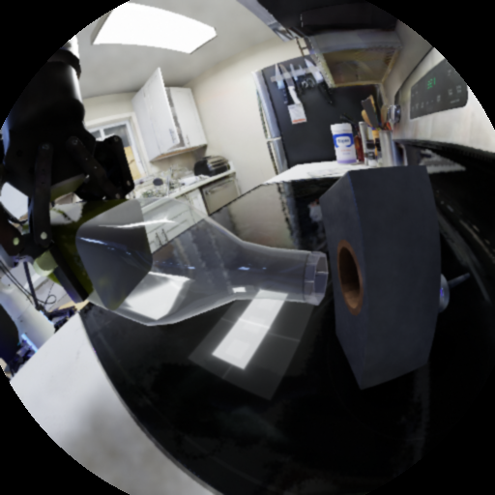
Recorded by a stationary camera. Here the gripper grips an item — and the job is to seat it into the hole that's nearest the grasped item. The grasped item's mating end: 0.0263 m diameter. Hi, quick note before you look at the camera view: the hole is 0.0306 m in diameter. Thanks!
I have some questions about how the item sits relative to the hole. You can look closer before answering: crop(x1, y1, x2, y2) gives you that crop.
crop(150, 150, 400, 400)
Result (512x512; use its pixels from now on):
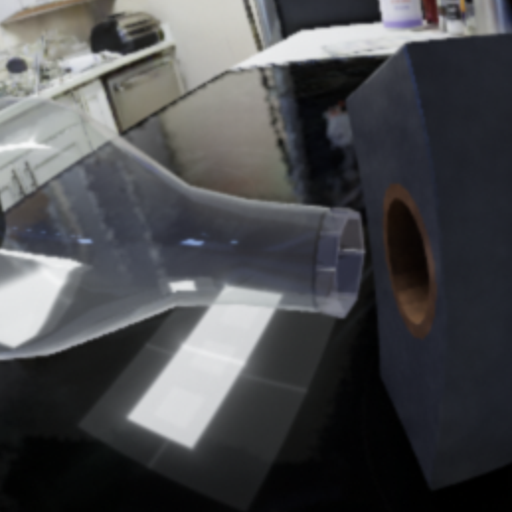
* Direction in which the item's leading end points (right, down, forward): [0.99, 0.09, -0.14]

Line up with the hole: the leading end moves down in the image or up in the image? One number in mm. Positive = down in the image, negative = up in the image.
2.6

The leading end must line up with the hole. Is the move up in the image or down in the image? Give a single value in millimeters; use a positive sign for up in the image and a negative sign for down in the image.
-2.6
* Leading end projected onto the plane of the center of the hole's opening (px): [407, 249]
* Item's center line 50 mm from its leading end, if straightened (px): [142, 294]
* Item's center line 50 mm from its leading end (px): [134, 240]
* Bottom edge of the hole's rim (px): [415, 323]
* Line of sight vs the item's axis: 75°
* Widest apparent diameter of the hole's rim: 127 px
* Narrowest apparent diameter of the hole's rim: 37 px
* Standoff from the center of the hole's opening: 14.7 mm
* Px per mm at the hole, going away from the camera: 1.2
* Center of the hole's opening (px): [405, 261]

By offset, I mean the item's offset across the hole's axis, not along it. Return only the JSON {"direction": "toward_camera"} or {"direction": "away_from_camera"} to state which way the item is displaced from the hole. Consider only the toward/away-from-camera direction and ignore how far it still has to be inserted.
{"direction": "toward_camera"}

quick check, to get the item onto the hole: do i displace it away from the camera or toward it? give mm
away from the camera, 2.8 mm
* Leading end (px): [348, 262]

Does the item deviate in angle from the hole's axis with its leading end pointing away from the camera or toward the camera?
Away

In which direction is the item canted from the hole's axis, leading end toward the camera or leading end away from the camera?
Away
